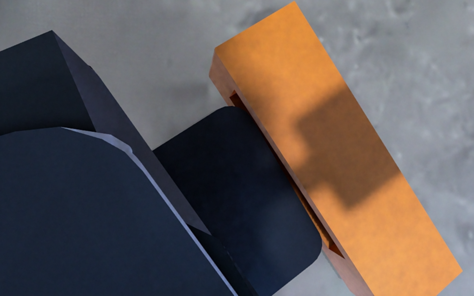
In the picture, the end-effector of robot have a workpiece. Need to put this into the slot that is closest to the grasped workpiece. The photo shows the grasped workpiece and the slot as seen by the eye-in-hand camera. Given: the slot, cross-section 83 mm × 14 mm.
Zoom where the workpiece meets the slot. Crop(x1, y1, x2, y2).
crop(180, 10, 450, 280)
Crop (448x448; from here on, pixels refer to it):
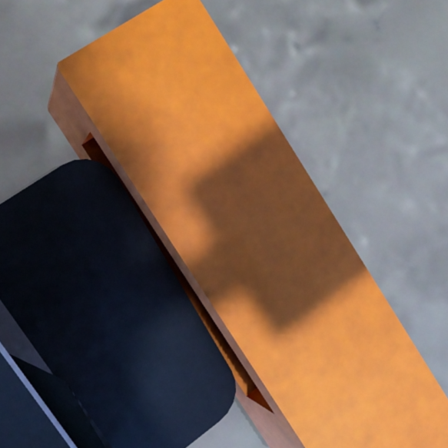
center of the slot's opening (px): (174, 274)
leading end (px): (169, 275)
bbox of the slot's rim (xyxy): [81, 131, 274, 414]
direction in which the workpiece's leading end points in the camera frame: [0.82, -0.55, 0.16]
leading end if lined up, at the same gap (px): (173, 275)
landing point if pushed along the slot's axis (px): (170, 275)
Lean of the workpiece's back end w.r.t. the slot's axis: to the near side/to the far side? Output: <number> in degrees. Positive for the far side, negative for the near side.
1
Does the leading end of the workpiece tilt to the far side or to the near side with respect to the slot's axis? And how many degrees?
near side, 1°
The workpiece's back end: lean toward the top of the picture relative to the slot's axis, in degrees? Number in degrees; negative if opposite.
1
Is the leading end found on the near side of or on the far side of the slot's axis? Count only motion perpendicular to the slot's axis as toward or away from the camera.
far side
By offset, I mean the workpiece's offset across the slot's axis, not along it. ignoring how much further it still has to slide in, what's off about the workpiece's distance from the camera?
it's too far
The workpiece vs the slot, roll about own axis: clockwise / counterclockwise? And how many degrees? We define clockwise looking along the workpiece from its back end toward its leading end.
clockwise, 9°
